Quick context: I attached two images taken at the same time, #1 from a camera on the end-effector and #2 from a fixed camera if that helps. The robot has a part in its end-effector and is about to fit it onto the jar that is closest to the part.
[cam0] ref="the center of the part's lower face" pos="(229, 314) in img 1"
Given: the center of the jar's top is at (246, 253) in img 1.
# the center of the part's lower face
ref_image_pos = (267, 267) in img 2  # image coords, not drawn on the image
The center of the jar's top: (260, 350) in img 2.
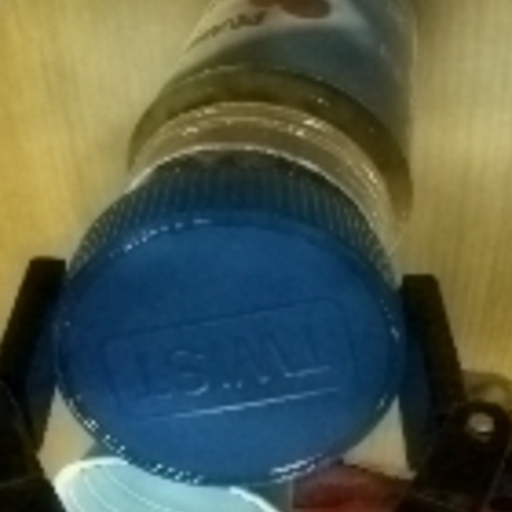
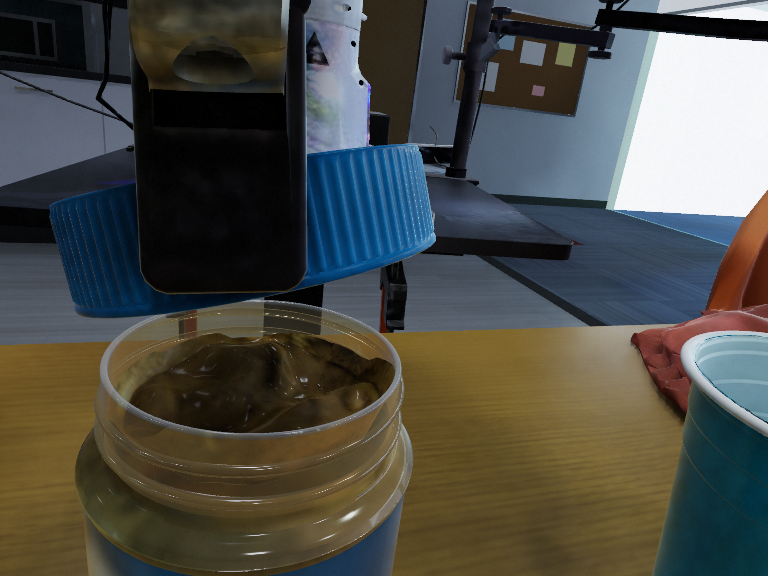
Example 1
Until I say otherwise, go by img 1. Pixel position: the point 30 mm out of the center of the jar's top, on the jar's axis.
(215, 347)
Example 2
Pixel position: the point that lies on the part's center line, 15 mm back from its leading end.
(227, 354)
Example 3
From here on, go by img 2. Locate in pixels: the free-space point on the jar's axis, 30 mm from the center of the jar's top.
(266, 219)
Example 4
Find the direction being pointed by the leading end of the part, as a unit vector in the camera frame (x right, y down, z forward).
[0.17, 0.97, 0.19]
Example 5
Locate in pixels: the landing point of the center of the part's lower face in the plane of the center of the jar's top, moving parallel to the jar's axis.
(263, 349)
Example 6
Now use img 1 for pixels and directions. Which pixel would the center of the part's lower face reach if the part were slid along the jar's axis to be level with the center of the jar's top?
(248, 255)
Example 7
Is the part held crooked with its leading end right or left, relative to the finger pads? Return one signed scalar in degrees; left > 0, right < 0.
-1
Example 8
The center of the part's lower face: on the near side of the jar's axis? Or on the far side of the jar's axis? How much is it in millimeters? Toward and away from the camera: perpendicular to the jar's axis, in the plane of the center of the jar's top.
0 mm
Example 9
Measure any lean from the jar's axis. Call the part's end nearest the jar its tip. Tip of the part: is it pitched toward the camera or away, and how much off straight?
Away, 16°
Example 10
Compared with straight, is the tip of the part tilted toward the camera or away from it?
The tip is tilted 16° away from the camera.
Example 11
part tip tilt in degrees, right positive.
-8
